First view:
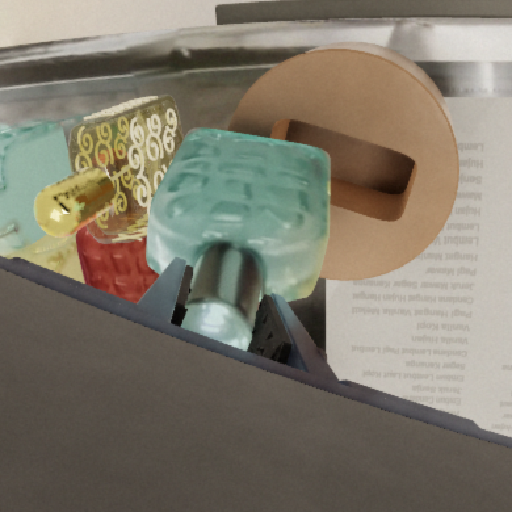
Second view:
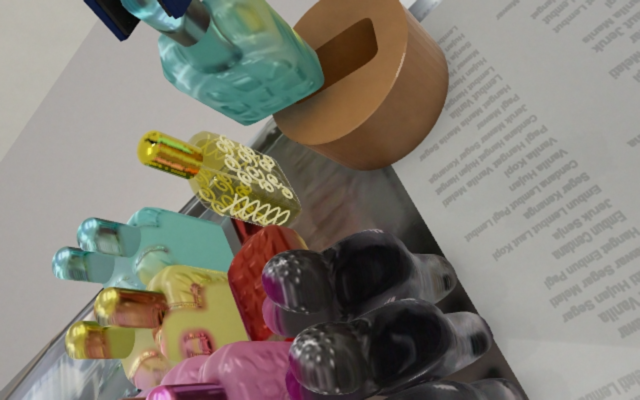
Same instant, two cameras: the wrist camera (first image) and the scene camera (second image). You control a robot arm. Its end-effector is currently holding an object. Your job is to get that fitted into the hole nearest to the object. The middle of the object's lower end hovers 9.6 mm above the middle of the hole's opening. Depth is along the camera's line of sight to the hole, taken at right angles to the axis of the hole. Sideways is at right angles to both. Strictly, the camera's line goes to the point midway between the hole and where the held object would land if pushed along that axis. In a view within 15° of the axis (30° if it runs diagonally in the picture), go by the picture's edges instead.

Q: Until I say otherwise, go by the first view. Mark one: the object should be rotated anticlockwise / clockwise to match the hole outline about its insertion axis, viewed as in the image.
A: clockwise
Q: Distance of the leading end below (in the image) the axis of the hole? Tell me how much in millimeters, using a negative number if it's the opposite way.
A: -1.4
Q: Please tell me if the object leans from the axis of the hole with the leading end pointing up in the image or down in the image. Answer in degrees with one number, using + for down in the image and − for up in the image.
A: -10.0
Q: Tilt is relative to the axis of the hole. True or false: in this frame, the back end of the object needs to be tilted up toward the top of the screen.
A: True
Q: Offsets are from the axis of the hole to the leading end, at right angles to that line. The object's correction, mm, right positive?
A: 33.3 mm
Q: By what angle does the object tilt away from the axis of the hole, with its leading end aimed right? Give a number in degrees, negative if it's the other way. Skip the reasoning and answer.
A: -9.1
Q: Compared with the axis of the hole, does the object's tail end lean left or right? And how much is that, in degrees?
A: Right, 9.1°
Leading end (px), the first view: (255, 165)
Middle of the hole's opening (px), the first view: (338, 170)
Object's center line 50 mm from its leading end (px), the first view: (239, 226)
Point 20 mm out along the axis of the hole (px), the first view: (331, 183)
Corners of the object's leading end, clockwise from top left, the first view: (188, 123), (332, 148), (319, 206), (182, 181)
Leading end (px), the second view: (279, 90)
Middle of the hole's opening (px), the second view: (330, 62)
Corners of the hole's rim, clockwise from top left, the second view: (288, 68), (370, 12), (380, 55), (293, 108)
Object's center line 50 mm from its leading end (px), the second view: (228, 52)
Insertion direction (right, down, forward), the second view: [0.62, 0.24, 0.74]
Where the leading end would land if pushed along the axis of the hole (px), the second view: (290, 96)
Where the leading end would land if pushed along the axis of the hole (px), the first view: (261, 159)
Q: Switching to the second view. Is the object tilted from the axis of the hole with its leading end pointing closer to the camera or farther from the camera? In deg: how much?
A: Farther, 12.9°
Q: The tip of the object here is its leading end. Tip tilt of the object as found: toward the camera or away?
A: As found, the tip is tilted 12.9° away from the camera.
